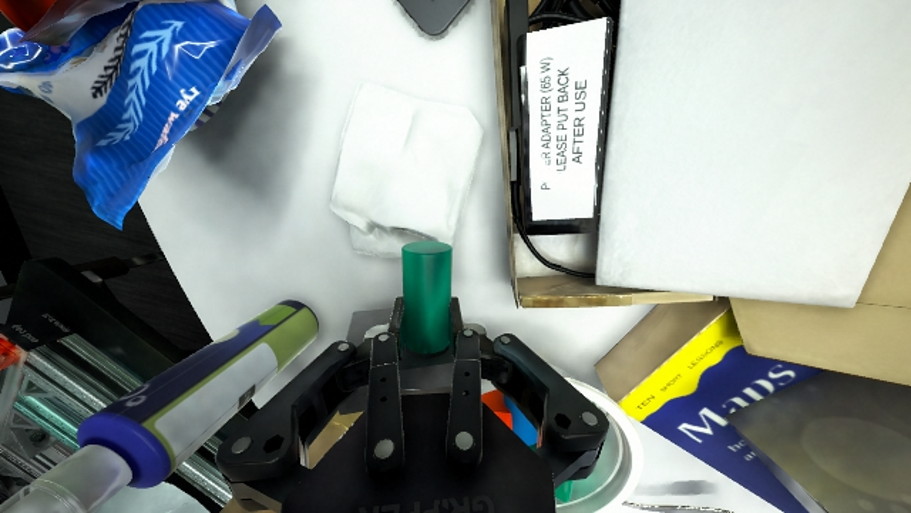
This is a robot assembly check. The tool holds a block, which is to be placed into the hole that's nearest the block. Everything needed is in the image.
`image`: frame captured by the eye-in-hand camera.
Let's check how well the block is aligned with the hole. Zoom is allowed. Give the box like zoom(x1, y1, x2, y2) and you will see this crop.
zoom(350, 210, 540, 400)
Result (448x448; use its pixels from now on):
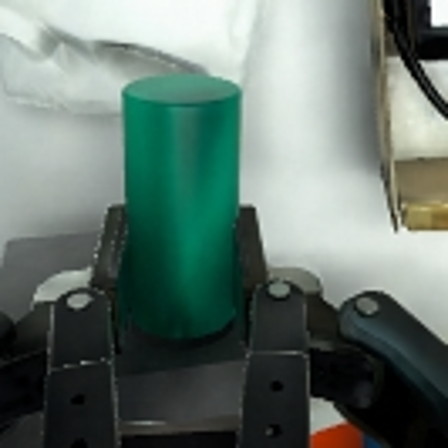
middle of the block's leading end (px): (183, 306)
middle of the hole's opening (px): (183, 314)
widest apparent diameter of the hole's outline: 111 px
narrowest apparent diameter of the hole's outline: 66 px
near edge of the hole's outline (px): (183, 350)
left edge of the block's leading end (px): (128, 308)
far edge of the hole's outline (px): (182, 283)
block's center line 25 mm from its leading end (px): (183, 229)
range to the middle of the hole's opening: 19.6 cm
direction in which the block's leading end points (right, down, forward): [-0.02, 0.96, 0.29]
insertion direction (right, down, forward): [-0.02, 0.96, 0.29]
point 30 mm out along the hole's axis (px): (182, 221)
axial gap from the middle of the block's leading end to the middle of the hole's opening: 2.4 mm
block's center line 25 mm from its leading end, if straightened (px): (182, 229)
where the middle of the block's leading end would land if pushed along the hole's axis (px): (183, 313)
